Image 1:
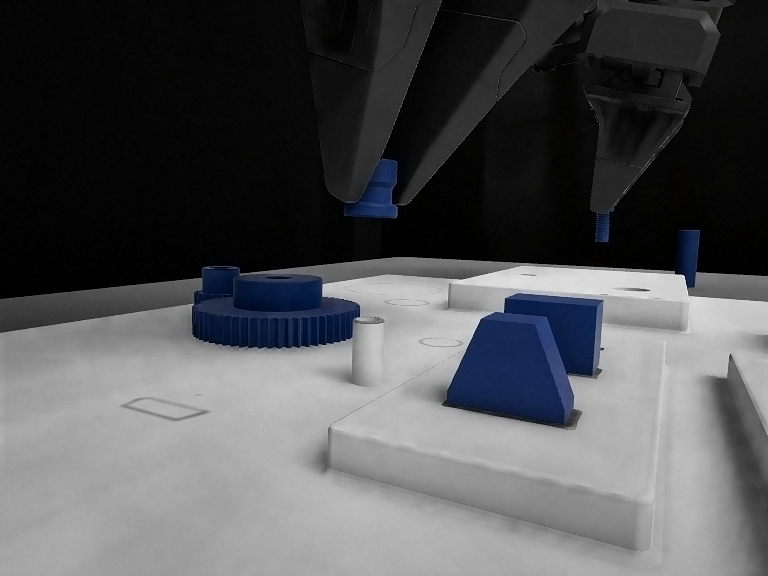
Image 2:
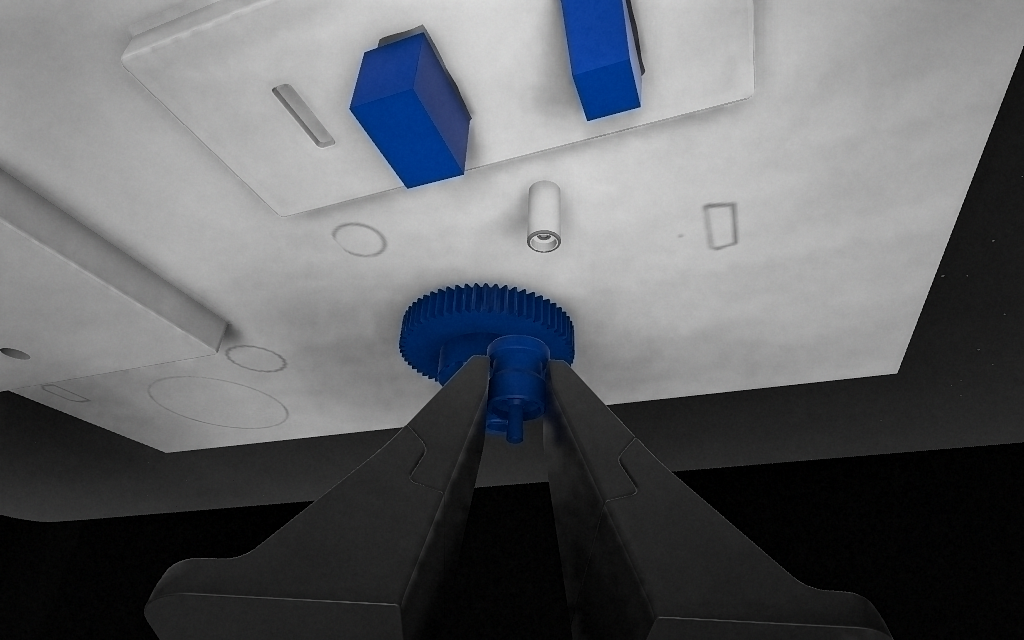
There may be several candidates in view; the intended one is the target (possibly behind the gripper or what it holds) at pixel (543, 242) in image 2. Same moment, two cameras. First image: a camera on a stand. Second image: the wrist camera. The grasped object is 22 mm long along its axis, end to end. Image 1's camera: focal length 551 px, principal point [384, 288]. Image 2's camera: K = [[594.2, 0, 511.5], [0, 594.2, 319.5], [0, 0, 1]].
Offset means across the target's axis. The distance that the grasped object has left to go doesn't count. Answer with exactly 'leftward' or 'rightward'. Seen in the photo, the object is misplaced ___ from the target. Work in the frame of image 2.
leftward

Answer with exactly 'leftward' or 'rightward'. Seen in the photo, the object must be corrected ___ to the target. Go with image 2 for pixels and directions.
rightward

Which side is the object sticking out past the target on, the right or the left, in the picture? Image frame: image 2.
left

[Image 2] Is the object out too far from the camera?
Yes
